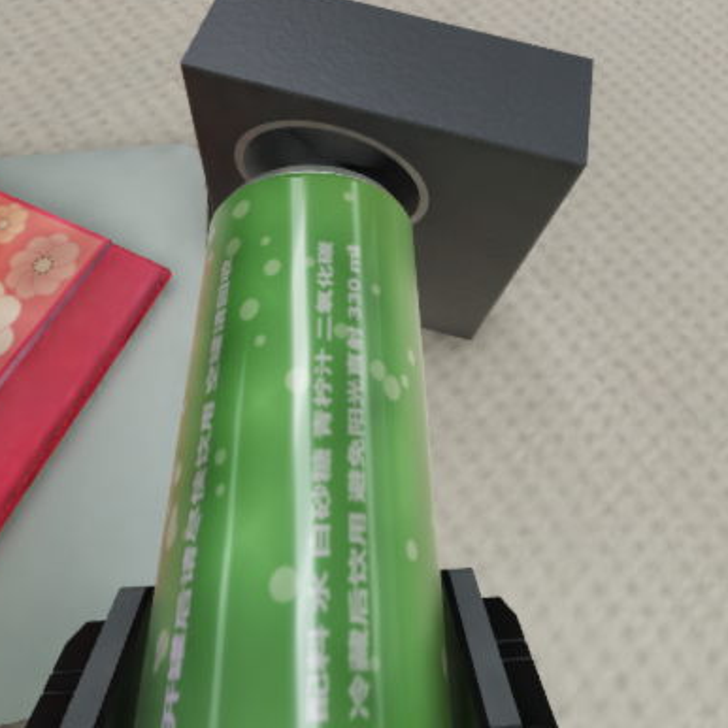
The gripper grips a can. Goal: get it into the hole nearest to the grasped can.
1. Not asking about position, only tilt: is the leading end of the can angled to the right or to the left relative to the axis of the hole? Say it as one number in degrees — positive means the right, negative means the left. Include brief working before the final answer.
Leading end at [313, 215]
50 mm back along its center line: [307, 392]
If it were straight, that would be at [254, 392]
The difference has a component of 49.8 px to the right
At about 4.17 px/mm, that's 49.8 / 4.17 = 11.9 mm
Its tail end leans asin(11.9 / 50) = 14° that way, so its leading end points to the left
Answer: -14
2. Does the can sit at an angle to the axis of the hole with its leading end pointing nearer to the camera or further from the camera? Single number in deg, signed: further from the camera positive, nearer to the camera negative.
8
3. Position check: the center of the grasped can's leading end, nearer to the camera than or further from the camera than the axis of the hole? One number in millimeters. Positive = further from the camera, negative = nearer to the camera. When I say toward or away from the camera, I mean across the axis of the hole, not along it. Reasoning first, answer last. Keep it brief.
Leading end at [313, 215], hole at [330, 183]
Gap along the axis ≈ 22.4 mm
Pushed straight in, it lands at [334, 152]
Its miss has a component of 30.2 px nearer to the camera
Scale that way ≈ 1.62 px/mm
Offset = 30.2 / 1.62 = 18.6 mm
Answer: -18.6
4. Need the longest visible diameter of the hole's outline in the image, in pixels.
183
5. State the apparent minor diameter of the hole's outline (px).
90
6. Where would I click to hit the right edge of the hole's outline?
[416, 210]
